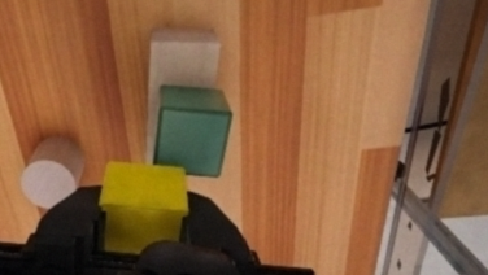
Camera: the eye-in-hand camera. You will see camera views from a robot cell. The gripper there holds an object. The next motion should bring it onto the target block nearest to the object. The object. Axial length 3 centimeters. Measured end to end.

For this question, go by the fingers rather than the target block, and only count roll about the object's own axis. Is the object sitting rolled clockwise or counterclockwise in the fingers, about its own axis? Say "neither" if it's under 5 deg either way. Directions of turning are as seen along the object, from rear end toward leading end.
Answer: neither
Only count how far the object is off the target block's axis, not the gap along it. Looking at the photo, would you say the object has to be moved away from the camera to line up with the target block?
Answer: No
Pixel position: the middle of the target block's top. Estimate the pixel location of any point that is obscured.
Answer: (191, 144)
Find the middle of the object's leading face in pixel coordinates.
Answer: (143, 195)
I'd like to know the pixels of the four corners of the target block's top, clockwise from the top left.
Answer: (159, 106), (234, 112), (220, 179), (151, 173)
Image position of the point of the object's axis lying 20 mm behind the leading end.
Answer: (141, 224)
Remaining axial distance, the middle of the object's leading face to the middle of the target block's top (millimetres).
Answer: 15.3 mm
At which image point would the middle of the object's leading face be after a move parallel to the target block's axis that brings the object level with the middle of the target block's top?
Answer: (144, 176)
